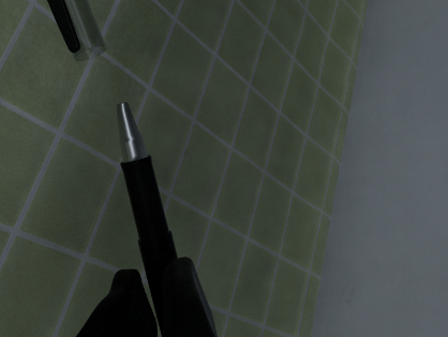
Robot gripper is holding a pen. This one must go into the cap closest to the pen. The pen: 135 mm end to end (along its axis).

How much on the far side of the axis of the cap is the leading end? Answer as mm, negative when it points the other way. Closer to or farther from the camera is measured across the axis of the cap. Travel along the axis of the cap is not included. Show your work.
Leading end at x=121, y=102, cap at x=90, y=53
Gap along the axis ≈ 17.2 mm
Pushed straight in, it lands at x=98, y=45
Its miss has a component of 5.2 px nearer to the camera
Scale that way ≈ 1.11 px/mm
Offset = 5.2 / 1.11 = 4.7 mm
Answer: -4.7

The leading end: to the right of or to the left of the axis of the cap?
Right

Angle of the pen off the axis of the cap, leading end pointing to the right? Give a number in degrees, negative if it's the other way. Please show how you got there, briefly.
Leading end at x=121, y=102
30 mm back along its center line: x=148, y=212
If it were straight, that would be at x=164, y=210
The difference has a component of 15.3 px to the left
At about 3.84 px/mm, that's 15.3 / 3.84 = 4.0 mm
Its rear end leans asin(4.0 / 30) = 8° that way, so its leading end points to the right
Answer: 8

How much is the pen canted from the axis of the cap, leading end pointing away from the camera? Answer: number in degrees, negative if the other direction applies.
-10
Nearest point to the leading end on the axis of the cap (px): x=112, y=109
